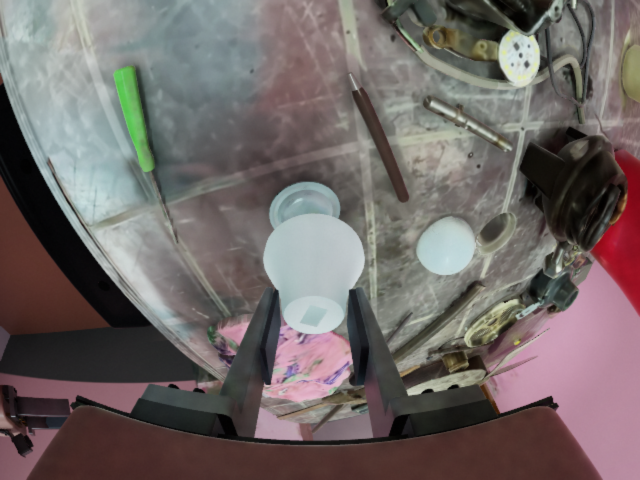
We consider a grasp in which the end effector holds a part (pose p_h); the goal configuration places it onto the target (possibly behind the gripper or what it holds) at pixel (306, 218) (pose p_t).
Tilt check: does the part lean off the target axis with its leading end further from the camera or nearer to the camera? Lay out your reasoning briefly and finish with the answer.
Leading end at [314, 255]
30 mm back along its center line: [313, 291]
If it were straight, that would be at [323, 294]
The difference has a component of 4.6 px nearer to the camera
At about 1.19 px/mm, that's 4.6 / 1.19 = 3.9 mm
Its rear end leans asin(3.9 / 30) = 7° that way, so its leading end points further from the camera
Final answer: Further
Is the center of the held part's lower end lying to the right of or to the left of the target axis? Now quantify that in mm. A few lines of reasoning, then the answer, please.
Leading end at [314, 255], target at [306, 218]
Gap along the axis ≈ 36.6 mm
Pushed straight on, it lands at [305, 219]
Its miss has a component of 1.3 px to the left
Scale that way ≈ 1.45 px/mm
Offset = 1.3 / 1.45 = 0.9 mm
Final answer: Left, 0.9 mm
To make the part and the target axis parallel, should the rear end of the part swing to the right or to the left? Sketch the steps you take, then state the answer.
Leading end at [314, 255]
30 mm back along its center line: [313, 291]
If it were straight, that would be at [323, 294]
The difference has a component of 8.6 px to the left
At about 1.94 px/mm, that's 8.6 / 1.94 = 4.4 mm
Its rear end leans asin(4.4 / 30) = 8° that way, so its leading end points to the right
Final answer: Right
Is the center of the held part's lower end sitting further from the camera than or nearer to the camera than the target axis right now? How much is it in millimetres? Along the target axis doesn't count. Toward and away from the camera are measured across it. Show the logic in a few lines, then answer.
Leading end at [314, 255], target at [306, 218]
Gap along the axis ≈ 36.6 mm
Pushed straight on, it lands at [305, 219]
Its miss has a component of 0.7 px further from the camera
Scale that way ≈ 1.16 px/mm
Offset = 0.7 / 1.16 = 0.6 mm
Final answer: Further, 0.6 mm
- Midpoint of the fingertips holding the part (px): [314, 307]
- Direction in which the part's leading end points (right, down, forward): [-0.01, -0.57, 0.82]
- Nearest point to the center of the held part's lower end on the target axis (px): [315, 254]
